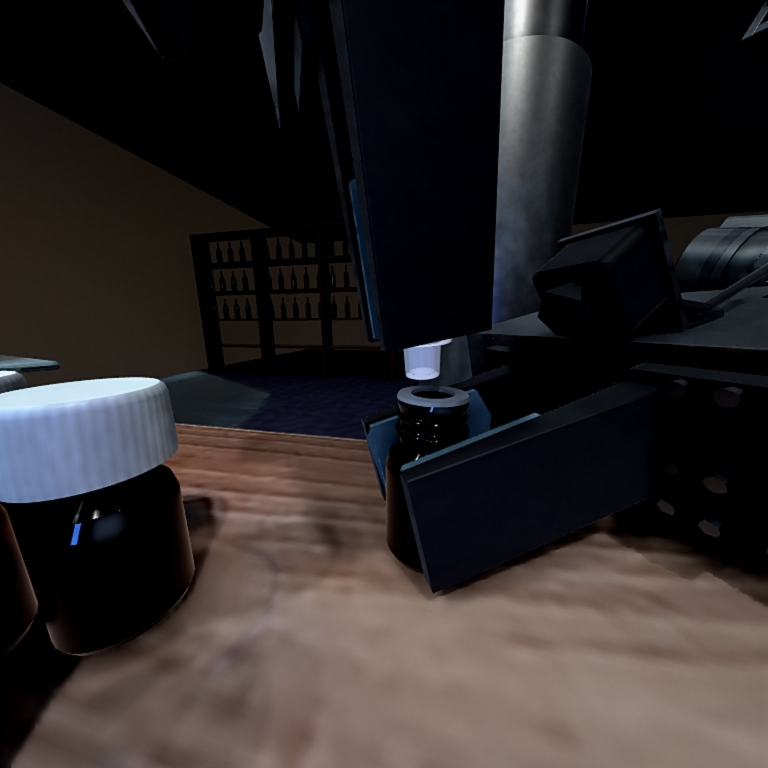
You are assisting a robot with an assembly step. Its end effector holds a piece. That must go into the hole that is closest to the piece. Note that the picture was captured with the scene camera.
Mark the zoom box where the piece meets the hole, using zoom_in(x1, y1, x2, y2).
zoom_in(390, 310, 500, 420)
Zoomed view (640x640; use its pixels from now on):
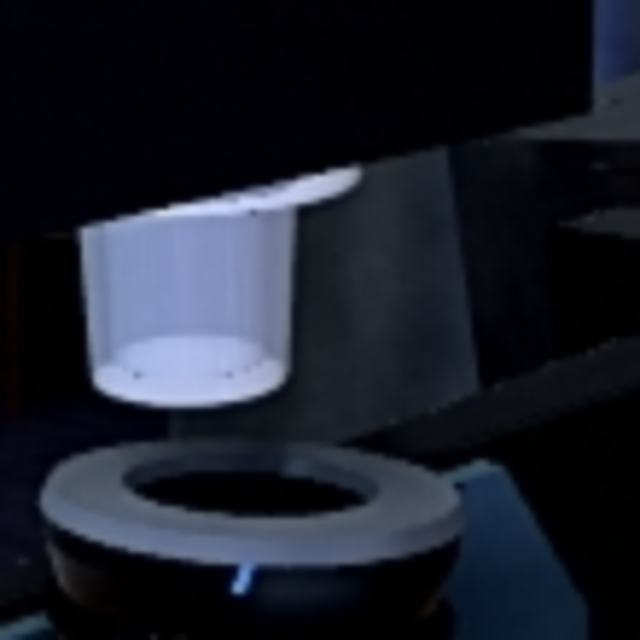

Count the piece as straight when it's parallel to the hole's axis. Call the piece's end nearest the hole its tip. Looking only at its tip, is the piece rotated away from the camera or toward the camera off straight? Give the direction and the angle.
Away from the camera, 7°

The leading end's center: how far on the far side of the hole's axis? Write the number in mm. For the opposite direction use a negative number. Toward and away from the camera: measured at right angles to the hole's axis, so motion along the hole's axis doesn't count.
9.6

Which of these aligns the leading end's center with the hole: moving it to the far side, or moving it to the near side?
Near side

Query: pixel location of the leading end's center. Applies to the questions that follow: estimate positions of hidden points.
[189, 376]

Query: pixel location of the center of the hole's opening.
[249, 483]

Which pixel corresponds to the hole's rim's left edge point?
[128, 479]

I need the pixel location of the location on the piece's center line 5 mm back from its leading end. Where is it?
[187, 281]

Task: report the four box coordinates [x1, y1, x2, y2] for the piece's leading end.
[91, 348, 289, 407]

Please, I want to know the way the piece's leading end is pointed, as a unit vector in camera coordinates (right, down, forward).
[0.07, 0.94, 0.33]

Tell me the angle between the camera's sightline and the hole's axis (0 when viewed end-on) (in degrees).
76°

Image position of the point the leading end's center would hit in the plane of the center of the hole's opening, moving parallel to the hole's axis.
[187, 436]

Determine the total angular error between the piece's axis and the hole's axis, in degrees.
8°
